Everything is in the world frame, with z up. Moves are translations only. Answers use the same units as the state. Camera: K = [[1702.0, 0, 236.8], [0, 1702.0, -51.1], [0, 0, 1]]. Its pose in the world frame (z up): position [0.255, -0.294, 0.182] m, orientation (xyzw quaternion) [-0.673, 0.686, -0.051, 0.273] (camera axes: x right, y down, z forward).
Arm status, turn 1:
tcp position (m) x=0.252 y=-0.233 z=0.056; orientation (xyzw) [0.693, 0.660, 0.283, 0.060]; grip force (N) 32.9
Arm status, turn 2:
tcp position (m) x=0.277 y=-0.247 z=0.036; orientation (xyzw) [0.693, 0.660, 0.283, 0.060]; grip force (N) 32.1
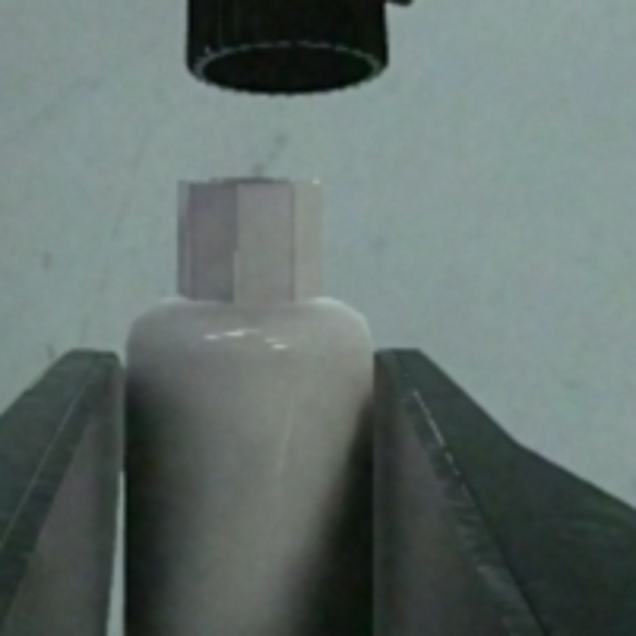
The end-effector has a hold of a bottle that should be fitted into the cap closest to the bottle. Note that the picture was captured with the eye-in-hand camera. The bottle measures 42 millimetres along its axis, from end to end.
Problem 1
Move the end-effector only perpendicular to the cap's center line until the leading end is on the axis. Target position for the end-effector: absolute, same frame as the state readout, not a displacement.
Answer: x=0.276 y=-0.253 z=0.044

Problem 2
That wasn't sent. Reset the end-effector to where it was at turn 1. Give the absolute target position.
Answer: x=0.252 y=-0.233 z=0.056
